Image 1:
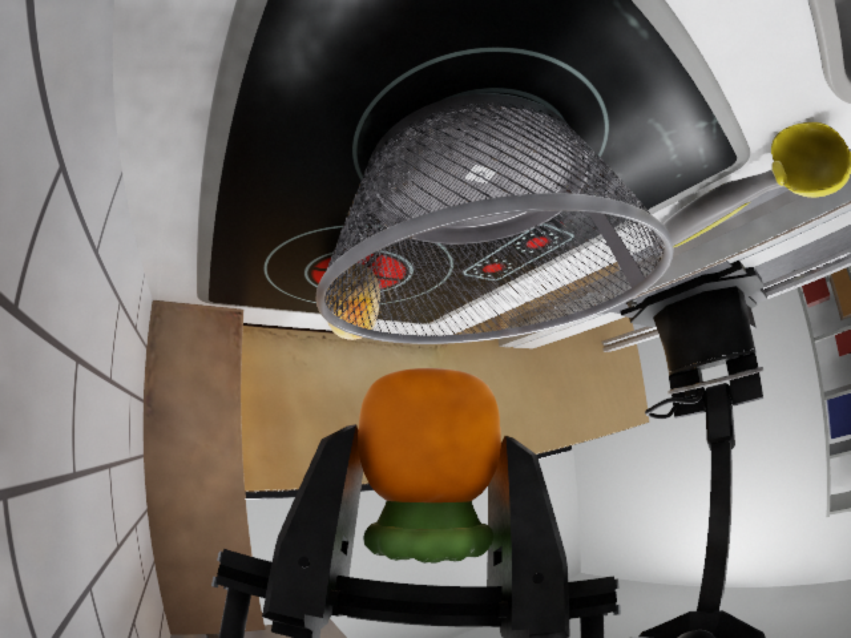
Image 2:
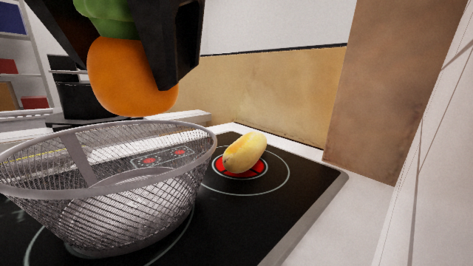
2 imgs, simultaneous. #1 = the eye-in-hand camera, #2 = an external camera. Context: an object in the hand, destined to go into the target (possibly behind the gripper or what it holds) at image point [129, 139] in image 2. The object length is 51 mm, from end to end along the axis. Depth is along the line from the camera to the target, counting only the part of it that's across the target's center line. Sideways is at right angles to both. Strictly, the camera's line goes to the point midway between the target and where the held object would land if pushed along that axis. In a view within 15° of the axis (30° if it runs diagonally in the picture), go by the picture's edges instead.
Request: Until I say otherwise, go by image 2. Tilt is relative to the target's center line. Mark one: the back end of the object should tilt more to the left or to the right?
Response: right
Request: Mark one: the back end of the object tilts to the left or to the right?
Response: left
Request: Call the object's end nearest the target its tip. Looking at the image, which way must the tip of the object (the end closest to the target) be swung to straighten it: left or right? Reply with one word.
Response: left
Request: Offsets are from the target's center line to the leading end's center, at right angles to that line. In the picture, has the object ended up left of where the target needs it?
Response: No
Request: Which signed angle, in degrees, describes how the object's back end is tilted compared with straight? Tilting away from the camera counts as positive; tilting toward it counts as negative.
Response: -10°
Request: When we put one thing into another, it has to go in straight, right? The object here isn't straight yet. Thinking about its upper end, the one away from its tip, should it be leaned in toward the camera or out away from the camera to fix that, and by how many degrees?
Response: Out away from the camera, 10 degrees.
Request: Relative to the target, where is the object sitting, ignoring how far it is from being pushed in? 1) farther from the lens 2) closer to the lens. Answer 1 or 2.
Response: 2
